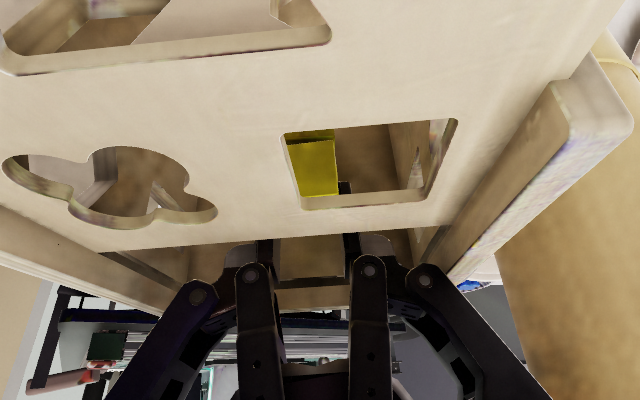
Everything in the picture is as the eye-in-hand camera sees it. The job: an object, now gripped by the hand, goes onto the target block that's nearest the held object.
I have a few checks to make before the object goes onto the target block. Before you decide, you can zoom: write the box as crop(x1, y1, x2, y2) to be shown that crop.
crop(220, 90, 360, 230)
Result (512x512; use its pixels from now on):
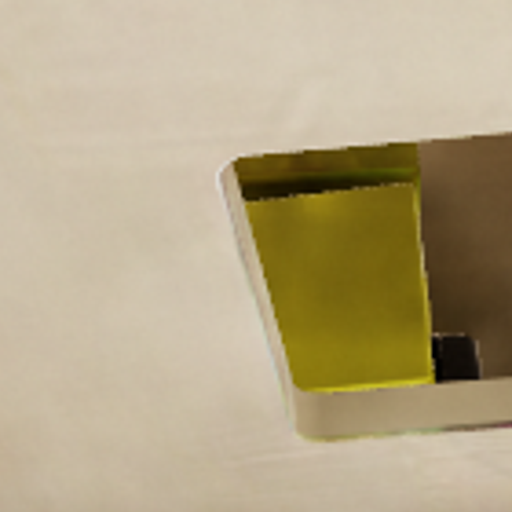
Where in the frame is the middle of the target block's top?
(312, 244)
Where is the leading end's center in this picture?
(311, 262)
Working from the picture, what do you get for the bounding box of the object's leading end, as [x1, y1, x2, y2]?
[173, 179, 430, 331]
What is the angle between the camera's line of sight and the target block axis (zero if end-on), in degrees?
55
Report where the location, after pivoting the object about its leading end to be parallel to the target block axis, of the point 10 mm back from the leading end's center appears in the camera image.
(313, 327)
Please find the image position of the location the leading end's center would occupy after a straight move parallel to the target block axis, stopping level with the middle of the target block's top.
(309, 227)
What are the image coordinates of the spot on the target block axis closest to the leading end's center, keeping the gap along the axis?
(313, 279)
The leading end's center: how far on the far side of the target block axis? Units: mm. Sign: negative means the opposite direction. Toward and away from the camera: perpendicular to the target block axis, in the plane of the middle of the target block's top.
-4.0
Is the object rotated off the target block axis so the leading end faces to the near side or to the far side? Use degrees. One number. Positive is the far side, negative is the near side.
1
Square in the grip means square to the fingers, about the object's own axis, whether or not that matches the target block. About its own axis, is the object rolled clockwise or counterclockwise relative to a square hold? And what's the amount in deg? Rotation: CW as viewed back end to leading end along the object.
6° counterclockwise
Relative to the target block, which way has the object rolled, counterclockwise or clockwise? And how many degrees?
6° counterclockwise
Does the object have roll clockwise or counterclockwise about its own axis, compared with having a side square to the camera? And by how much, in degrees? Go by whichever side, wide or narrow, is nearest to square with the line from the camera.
7° counterclockwise
